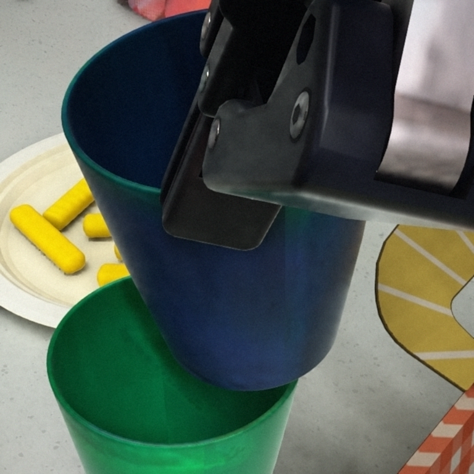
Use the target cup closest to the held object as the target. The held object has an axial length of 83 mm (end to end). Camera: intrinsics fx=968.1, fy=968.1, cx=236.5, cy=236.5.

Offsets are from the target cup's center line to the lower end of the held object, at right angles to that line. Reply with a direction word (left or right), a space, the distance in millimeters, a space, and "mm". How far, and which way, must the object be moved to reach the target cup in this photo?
left 23.2 mm
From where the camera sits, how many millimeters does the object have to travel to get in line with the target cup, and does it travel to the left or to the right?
23.2 mm, to the left
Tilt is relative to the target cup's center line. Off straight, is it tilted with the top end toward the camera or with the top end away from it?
Top toward
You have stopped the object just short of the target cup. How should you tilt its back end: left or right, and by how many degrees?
Right, 5.2°
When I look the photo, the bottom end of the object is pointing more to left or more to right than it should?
right
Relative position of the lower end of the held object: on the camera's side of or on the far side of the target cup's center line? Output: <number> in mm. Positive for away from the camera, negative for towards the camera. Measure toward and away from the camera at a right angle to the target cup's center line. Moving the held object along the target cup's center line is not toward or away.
-5.0
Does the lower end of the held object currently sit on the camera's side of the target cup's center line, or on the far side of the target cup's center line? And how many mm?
5.0 mm to the camera's side
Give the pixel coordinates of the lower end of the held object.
(251, 323)
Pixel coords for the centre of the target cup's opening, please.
(175, 347)
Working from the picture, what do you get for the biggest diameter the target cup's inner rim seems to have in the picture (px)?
247
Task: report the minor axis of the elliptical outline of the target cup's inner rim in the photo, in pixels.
171
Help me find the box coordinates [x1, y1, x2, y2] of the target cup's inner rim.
[51, 270, 298, 442]
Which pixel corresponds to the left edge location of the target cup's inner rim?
(51, 350)
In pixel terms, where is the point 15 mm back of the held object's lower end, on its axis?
(247, 287)
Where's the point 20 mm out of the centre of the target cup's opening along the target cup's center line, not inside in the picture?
(172, 298)
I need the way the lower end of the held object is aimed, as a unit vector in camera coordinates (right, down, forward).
[0.09, 0.73, 0.68]
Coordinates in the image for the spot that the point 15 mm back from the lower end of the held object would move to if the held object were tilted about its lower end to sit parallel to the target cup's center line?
(252, 284)
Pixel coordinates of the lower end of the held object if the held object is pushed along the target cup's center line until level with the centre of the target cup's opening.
(251, 357)
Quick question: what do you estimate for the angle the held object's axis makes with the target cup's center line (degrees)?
7.4
